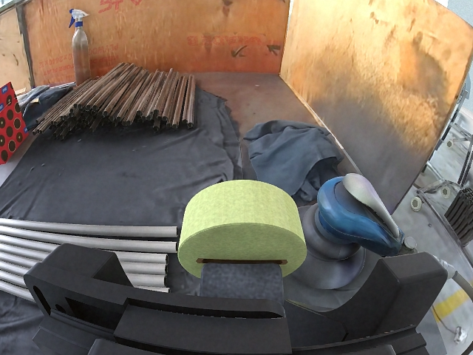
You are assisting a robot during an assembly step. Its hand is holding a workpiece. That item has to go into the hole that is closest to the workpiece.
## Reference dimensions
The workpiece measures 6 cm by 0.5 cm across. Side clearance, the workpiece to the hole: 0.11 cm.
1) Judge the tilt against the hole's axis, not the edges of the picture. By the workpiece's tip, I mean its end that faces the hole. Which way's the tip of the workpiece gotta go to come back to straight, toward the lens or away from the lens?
Away
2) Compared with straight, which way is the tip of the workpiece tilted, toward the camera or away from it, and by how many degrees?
Toward the camera, 7°
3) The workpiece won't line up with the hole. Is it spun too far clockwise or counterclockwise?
It's spun 3° too far counterclockwise.
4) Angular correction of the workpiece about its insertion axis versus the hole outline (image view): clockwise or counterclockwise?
clockwise
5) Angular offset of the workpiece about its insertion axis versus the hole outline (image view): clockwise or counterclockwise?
counterclockwise
